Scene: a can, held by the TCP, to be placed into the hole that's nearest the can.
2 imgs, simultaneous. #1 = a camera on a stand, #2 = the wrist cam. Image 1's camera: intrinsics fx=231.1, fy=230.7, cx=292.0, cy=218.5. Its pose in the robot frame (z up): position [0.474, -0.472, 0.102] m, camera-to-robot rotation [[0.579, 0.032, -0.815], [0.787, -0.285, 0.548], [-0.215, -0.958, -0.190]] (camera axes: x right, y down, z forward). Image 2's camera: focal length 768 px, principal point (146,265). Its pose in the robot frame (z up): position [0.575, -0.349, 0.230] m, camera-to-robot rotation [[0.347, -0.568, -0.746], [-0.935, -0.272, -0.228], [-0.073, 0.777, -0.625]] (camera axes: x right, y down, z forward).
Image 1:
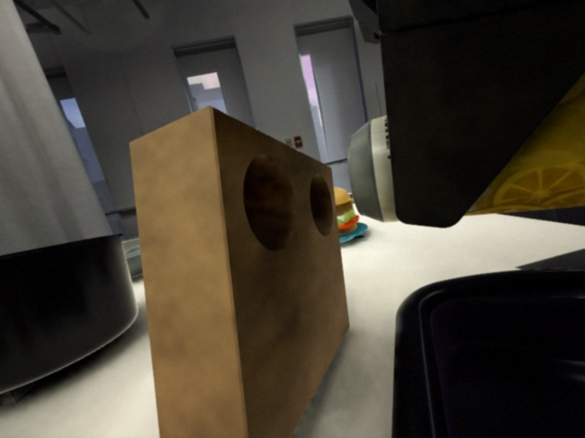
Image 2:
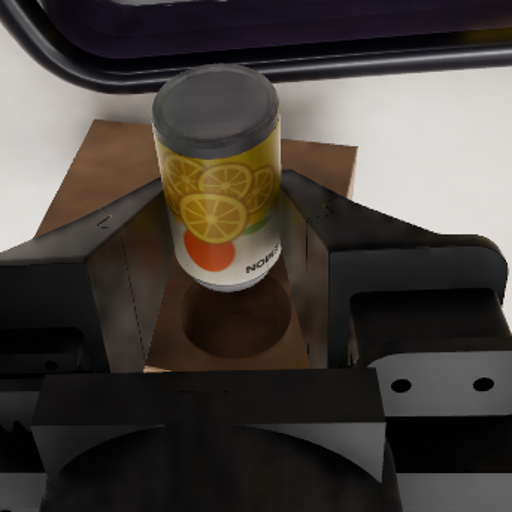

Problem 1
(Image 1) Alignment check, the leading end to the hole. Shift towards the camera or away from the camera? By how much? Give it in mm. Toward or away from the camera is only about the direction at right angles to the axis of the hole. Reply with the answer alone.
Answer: away, 0.3 mm
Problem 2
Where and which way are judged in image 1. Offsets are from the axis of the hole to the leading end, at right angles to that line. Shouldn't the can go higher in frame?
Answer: No
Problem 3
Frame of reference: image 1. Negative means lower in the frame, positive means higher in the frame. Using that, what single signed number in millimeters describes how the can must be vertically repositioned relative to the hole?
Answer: -3.8 mm
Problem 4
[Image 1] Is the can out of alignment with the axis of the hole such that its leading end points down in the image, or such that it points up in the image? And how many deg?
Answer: up, 0.3 deg
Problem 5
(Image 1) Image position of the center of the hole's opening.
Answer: (274,203)
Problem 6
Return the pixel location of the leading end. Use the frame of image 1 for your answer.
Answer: (357,176)
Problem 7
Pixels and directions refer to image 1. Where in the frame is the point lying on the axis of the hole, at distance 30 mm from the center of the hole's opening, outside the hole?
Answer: (360,189)
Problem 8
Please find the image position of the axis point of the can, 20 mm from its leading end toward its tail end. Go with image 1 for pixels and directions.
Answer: (436,161)
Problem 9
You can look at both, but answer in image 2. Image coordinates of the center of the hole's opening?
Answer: (234,310)
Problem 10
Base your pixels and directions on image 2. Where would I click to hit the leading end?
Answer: (229,258)
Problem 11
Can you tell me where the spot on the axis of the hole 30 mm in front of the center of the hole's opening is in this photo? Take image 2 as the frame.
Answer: (229,246)
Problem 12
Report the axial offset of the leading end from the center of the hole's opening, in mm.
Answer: 29.6 mm
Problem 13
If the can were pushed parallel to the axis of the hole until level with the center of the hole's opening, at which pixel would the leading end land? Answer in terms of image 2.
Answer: (234,321)
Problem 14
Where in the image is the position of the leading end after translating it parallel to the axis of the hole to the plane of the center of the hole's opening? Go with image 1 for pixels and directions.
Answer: (272,192)
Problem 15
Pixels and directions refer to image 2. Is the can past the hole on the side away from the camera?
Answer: No
